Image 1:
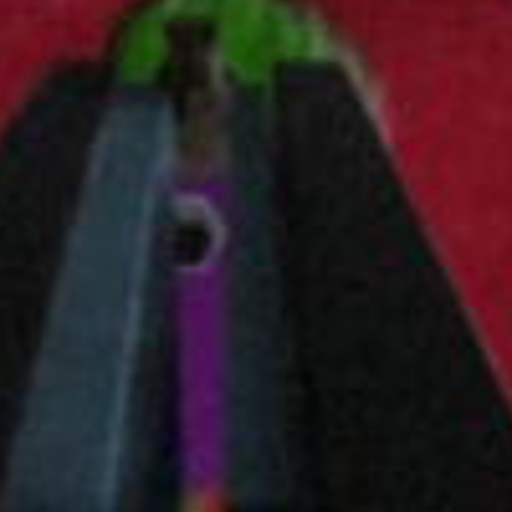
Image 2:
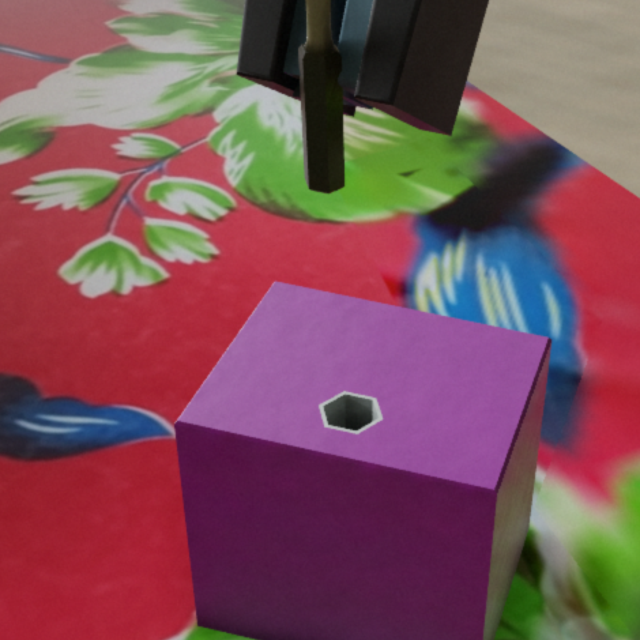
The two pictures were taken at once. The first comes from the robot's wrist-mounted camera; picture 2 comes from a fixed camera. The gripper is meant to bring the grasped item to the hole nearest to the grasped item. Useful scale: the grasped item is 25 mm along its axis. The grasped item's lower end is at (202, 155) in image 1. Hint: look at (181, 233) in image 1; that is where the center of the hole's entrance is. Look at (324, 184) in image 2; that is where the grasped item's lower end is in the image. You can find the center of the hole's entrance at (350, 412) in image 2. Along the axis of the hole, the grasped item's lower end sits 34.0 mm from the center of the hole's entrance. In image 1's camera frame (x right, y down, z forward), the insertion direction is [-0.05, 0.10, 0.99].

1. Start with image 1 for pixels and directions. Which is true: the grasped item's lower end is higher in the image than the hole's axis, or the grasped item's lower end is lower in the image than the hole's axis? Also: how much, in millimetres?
Higher, 1 mm

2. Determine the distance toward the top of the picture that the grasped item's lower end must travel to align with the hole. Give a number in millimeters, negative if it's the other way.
-1
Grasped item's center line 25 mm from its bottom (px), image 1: (189, 20)

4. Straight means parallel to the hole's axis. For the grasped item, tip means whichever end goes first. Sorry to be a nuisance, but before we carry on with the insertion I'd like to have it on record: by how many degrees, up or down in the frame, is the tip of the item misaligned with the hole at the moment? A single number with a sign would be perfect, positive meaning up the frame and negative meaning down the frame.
-4°

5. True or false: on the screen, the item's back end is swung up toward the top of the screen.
True

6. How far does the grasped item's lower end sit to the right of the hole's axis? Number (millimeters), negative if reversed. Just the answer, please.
3

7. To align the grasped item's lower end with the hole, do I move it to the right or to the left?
Left
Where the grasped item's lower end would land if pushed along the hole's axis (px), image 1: (209, 223)
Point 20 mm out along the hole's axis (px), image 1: (172, 201)
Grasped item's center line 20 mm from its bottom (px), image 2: (318, 23)
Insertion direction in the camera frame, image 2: [-0.11, 0.79, 0.60]
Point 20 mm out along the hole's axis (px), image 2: (350, 286)
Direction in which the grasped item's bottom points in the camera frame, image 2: [-0.10, 0.75, 0.65]
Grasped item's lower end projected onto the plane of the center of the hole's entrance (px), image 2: (328, 412)
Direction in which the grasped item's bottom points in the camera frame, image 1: [-0.04, 0.17, 0.98]
